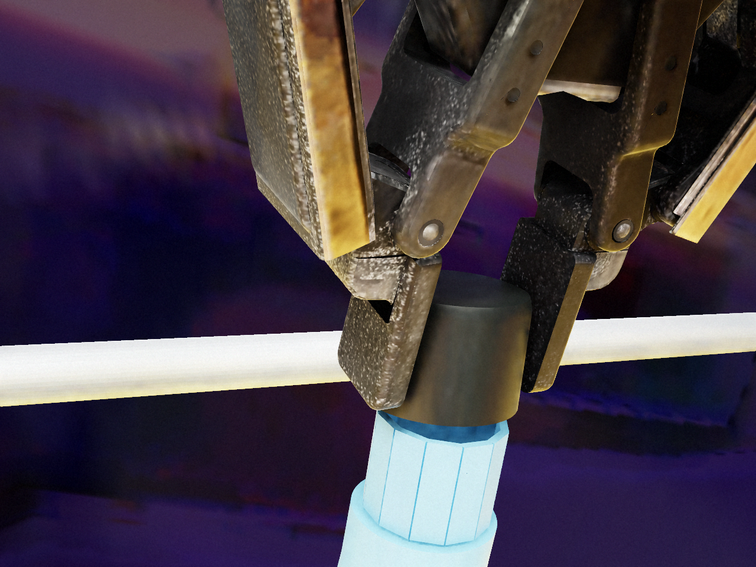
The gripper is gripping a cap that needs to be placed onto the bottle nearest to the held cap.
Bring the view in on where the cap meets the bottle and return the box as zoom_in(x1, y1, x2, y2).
zoom_in(330, 220, 570, 460)
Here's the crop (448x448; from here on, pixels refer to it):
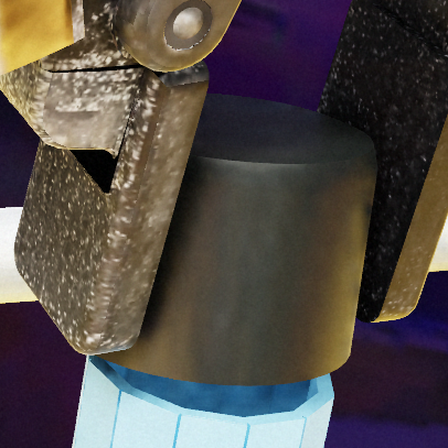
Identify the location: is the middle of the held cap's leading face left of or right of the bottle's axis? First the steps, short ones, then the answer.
Leading end at (203, 331), bottle at (210, 362)
Gap along the axis ≈ 3.7 mm
Pushed straight on, it lands at (198, 357)
Its miss has a component of 12.5 px left
Scale that way ≈ 7.88 px/mm
Offset = 12.5 / 7.88 = 1.6 mm
=> left
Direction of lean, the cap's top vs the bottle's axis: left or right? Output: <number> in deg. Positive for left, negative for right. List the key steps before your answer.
Leading end at (203, 331)
20 mm back along its center line: (219, 179)
If it were straight, that would be at (230, 185)
The difference has a component of 11.6 px left
At about 8.09 px/mm, that's 11.6 / 8.09 = 1.4 mm
Its top leans asin(1.4 / 20) = 4° that way, so its leading end points right
=> 4
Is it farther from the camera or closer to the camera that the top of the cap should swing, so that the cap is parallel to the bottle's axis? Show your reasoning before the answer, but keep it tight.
If it were straight, the cap would be seen about 66° from end-on
It's seen about 71° from end-on
Its top leans 71 - 66 = 5° farther from the camera, so its leading end points closer to the camera
=> closer
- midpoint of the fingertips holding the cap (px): (215, 303)
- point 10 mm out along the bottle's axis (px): (223, 291)
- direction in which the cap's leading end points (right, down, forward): [-0.09, 0.97, 0.22]
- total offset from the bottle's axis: 1.8 mm
